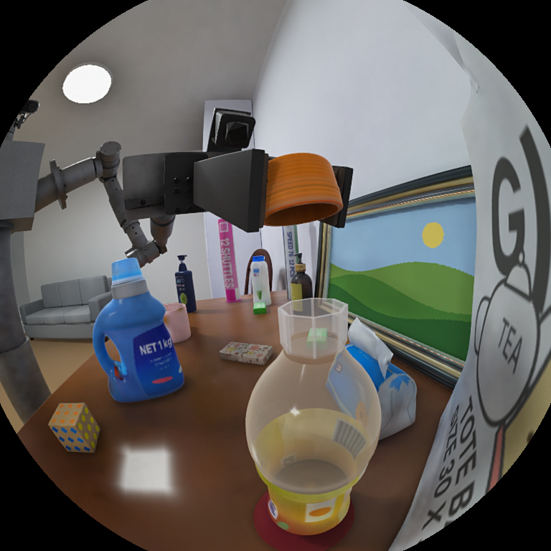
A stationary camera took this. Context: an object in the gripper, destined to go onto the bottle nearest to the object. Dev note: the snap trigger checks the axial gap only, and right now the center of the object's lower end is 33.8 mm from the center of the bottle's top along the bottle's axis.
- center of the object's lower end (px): (301, 215)
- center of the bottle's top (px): (312, 306)
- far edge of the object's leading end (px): (302, 223)
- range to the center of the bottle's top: 7.9 cm
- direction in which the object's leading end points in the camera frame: [0.17, 0.99, 0.03]
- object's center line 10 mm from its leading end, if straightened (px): (298, 189)
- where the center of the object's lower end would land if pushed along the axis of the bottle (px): (307, 305)
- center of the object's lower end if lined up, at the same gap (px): (307, 214)
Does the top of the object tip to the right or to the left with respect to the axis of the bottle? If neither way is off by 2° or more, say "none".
left
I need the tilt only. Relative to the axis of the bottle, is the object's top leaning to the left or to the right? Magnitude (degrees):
6.2° left
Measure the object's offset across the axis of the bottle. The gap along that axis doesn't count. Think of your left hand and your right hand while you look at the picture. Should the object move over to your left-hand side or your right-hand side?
It should move over to the right-hand side.
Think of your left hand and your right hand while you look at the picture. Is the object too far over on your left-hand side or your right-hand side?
It's too far over on the left-hand side.
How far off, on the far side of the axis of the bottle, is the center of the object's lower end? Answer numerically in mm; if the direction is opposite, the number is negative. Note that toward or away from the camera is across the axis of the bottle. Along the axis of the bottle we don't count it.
2.0
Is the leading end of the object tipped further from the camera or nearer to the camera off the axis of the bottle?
nearer
